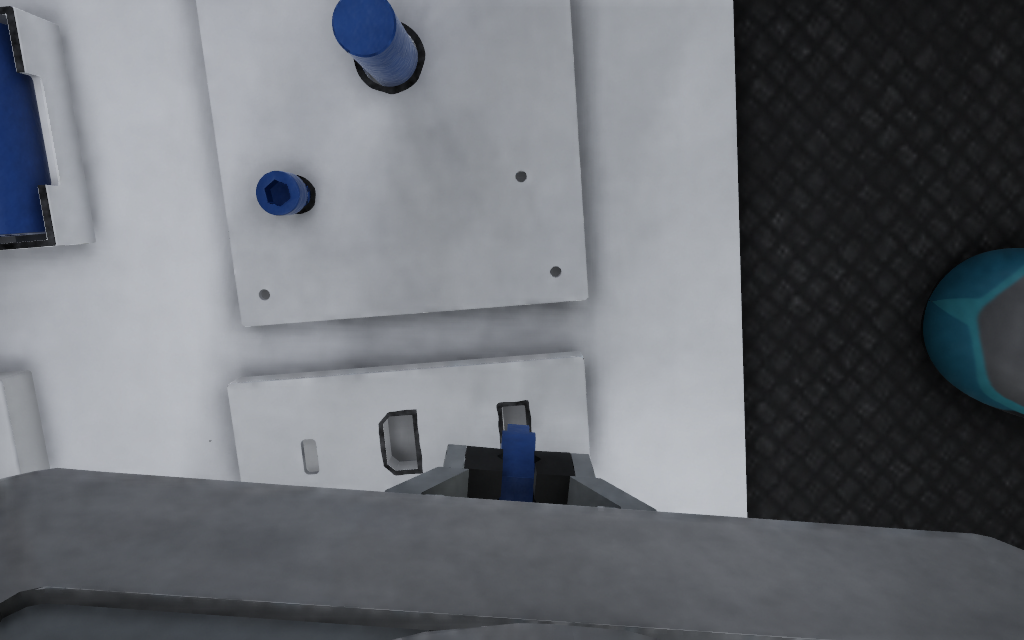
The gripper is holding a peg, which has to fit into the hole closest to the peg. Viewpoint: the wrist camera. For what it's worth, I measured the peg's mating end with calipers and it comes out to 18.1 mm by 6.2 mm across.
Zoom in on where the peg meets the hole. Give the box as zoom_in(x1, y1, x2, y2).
zoom_in(450, 370, 600, 520)
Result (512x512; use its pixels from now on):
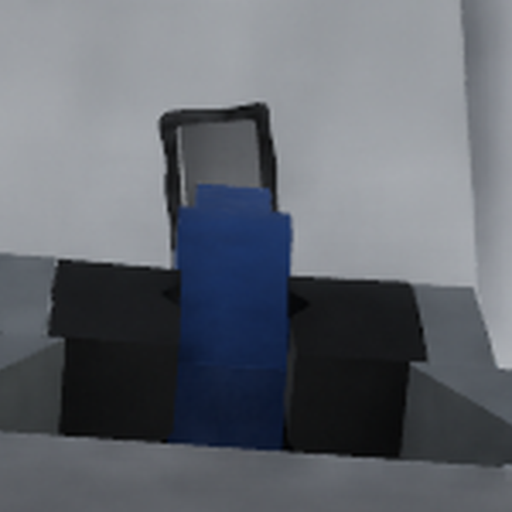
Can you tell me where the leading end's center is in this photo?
(225, 286)
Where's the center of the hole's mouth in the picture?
(223, 222)
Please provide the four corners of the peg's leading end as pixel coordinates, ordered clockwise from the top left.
(196, 183), (270, 188), (254, 388), (181, 383)
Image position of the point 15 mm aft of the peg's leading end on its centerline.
(225, 364)
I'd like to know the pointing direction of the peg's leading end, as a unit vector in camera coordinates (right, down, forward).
[0.01, -0.22, 0.98]
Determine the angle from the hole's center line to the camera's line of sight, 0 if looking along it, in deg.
18
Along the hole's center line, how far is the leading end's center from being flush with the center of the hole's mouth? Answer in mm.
22 mm
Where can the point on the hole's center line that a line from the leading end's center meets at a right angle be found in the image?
(225, 305)
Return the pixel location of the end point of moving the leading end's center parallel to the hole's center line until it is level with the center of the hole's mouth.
(224, 205)
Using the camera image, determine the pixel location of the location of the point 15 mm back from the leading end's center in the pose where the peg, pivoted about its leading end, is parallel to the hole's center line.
(227, 353)
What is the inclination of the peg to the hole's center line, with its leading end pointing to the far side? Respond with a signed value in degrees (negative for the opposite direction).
-3
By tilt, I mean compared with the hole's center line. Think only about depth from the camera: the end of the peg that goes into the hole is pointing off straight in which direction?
Toward the camera
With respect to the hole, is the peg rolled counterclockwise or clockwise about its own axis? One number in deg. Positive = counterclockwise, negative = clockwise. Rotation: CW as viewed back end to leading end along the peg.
-8
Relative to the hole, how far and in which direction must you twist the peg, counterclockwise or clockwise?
Twist it 8° counterclockwise.
